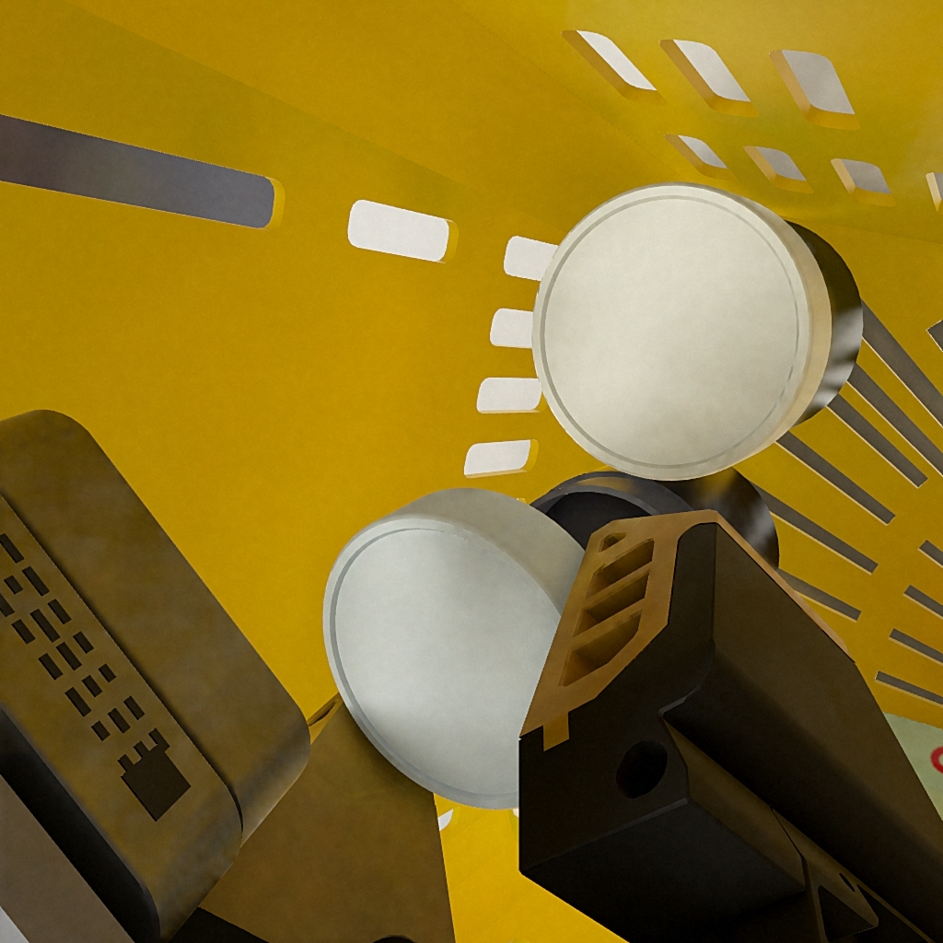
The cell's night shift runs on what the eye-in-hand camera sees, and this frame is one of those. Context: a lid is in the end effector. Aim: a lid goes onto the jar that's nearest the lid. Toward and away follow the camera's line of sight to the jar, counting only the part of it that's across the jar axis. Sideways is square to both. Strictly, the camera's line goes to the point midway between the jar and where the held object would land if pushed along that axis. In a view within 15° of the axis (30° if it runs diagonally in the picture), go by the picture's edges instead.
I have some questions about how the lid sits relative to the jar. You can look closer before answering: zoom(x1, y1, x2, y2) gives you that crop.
zoom(300, 350, 810, 860)
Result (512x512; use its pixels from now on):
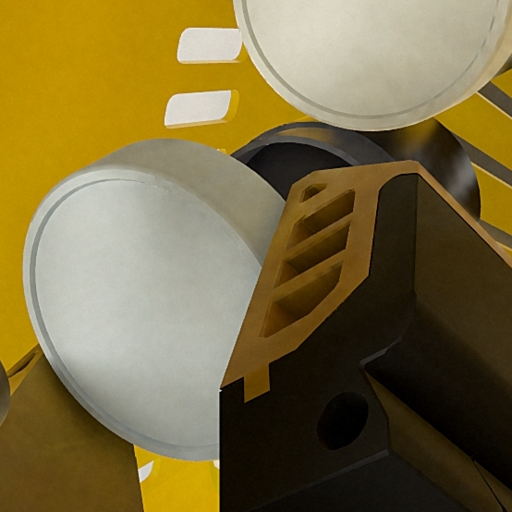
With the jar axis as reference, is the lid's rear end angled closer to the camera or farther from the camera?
Farther
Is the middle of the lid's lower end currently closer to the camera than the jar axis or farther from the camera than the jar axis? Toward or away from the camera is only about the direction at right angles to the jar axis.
Farther
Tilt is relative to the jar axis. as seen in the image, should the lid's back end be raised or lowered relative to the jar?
it should be raised.
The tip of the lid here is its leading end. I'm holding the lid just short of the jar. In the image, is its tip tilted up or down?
Up
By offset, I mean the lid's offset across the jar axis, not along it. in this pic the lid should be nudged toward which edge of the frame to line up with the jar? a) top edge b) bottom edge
b
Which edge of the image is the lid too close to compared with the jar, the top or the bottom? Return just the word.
top
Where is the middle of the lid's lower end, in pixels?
x=190, y=281
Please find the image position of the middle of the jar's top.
x=295, y=250
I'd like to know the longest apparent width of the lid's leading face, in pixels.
306 px
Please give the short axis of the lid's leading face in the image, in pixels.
229 px
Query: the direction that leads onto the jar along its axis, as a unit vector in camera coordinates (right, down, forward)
[0.53, -0.15, 0.84]
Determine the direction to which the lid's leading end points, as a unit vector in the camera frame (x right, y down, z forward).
[0.53, -0.28, 0.80]
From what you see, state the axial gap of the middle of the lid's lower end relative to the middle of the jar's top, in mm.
33.8 mm
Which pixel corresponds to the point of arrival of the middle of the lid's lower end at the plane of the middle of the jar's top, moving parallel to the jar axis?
x=272, y=234
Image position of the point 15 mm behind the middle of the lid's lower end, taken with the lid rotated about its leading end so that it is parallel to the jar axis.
x=144, y=308
